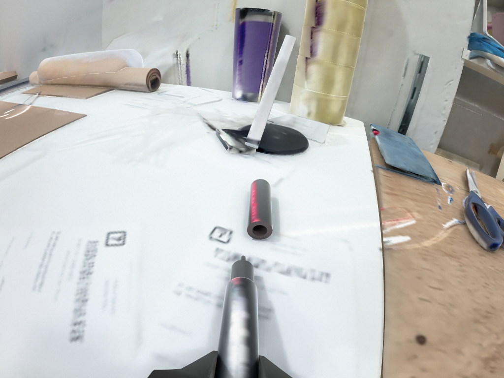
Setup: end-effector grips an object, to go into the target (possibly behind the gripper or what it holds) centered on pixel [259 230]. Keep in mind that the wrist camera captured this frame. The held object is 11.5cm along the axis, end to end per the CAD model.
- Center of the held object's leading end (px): (243, 257)
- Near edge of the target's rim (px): (260, 225)
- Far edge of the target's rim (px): (259, 235)
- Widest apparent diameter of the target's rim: 15 px
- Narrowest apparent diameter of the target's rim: 11 px
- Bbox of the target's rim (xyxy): [252, 225, 267, 235]
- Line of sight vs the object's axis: 31°
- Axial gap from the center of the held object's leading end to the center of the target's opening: 18.4 mm
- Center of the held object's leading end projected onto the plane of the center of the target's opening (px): (245, 234)

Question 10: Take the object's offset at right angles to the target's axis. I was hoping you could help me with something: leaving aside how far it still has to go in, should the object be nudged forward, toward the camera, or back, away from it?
forward

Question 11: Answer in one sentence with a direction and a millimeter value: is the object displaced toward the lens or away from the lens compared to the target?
It is displaced 3.9 mm away from the lens.

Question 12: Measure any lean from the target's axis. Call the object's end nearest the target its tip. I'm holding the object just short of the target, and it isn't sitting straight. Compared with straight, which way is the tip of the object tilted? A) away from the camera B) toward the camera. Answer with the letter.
A

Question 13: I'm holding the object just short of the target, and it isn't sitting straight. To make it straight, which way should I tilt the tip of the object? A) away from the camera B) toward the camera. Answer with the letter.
B

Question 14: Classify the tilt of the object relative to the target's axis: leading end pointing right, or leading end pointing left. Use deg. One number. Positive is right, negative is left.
-1
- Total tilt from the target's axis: 19°
